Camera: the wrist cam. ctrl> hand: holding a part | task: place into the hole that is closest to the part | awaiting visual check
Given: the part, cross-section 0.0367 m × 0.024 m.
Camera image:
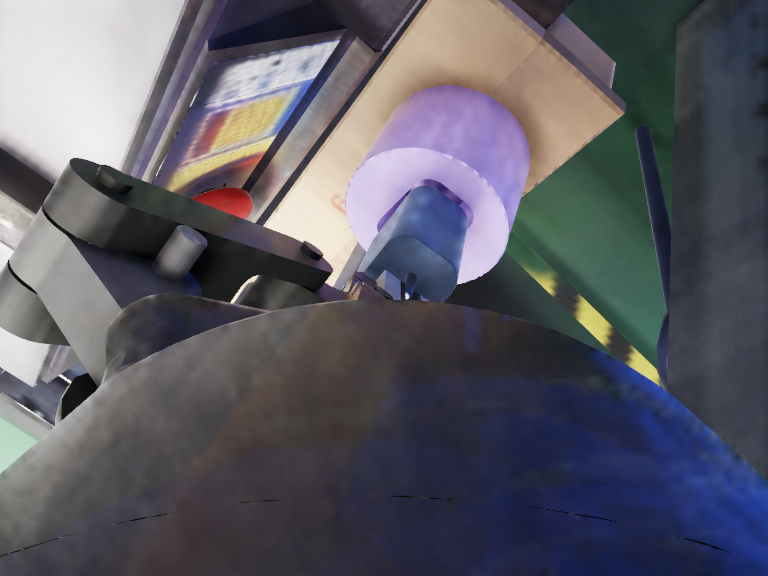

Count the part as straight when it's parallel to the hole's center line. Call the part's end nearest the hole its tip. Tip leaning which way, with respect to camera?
Away from the camera.
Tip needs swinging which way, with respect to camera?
Toward the camera.
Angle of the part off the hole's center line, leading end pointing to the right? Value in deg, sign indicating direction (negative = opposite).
-2
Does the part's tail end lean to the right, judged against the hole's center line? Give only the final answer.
yes
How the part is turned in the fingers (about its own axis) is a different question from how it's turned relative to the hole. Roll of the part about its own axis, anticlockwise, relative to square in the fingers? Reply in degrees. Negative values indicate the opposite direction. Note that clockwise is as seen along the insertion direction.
0
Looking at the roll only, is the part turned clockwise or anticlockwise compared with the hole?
anticlockwise
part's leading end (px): (418, 234)
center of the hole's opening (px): (423, 223)
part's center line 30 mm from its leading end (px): (405, 269)
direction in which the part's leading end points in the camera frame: [0.18, -0.45, 0.88]
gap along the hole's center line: 7.4 mm
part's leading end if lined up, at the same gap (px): (418, 235)
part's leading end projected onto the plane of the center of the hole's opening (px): (424, 222)
